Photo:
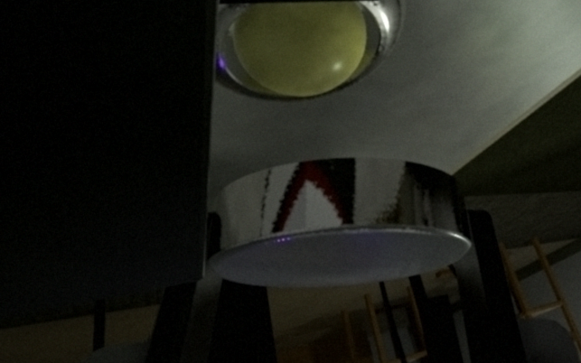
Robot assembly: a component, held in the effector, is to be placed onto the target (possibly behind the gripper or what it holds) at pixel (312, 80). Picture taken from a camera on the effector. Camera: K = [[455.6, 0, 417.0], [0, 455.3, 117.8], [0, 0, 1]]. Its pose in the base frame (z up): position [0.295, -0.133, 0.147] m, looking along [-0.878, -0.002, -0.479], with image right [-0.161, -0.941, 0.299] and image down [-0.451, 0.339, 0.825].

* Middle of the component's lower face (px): (344, 206)
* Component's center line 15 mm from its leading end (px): (345, 265)
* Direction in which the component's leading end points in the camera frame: [-0.10, -0.87, 0.47]

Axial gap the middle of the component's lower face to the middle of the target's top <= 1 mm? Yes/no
No
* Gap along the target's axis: 42.8 mm
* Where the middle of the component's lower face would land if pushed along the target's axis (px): (313, 79)
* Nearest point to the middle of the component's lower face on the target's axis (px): (343, 207)

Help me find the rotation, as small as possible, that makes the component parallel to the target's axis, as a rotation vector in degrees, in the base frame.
[12, 0, 0]

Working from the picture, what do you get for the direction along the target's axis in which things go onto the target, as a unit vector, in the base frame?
[0.00, 0.00, -1.00]

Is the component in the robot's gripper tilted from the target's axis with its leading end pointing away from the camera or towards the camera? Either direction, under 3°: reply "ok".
ok

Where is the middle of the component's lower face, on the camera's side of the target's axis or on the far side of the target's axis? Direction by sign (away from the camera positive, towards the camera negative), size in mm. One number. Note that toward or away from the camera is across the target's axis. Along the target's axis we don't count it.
-0.4

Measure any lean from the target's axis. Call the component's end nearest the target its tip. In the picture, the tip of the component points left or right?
right

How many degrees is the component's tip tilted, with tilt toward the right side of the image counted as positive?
11.4°

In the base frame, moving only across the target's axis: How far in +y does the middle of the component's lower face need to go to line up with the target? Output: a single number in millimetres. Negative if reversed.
+0.4

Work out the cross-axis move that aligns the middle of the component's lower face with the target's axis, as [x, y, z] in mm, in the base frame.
[-0.4, 0.4, 0.0]

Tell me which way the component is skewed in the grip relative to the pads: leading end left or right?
Left
